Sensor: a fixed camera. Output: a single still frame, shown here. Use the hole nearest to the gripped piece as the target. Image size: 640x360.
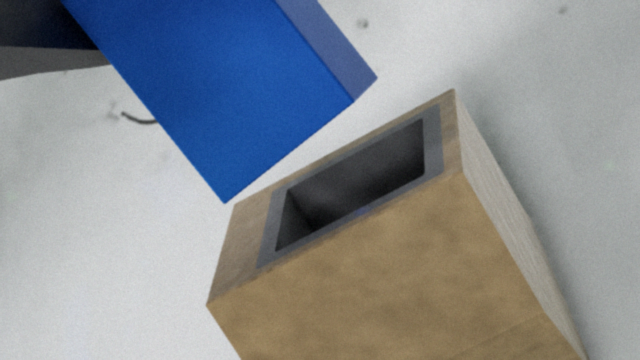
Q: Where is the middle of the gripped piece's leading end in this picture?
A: (304, 139)
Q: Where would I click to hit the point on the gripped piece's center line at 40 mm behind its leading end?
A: (212, 23)
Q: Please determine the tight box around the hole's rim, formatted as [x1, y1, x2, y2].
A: [274, 117, 424, 252]
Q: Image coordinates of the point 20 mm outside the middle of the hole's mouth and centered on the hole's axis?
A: (315, 122)
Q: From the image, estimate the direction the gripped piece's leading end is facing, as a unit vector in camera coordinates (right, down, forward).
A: [0.62, 0.78, 0.05]
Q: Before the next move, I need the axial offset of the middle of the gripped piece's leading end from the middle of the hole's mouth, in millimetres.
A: 18.7 mm
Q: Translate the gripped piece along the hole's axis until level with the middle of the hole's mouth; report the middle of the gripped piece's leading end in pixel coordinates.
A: (338, 194)
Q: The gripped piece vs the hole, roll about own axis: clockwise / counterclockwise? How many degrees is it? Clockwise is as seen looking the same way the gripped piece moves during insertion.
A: 0°
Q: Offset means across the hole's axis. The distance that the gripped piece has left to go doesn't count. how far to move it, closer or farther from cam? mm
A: farther, 3.6 mm
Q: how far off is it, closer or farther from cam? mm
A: closer, 3.6 mm
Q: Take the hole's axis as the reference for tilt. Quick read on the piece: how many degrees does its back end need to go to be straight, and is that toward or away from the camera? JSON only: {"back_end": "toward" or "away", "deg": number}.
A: {"back_end": "toward", "deg": 13}
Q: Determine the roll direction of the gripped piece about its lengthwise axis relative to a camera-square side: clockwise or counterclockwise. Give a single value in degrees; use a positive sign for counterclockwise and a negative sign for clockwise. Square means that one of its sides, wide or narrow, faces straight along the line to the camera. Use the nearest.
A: -14
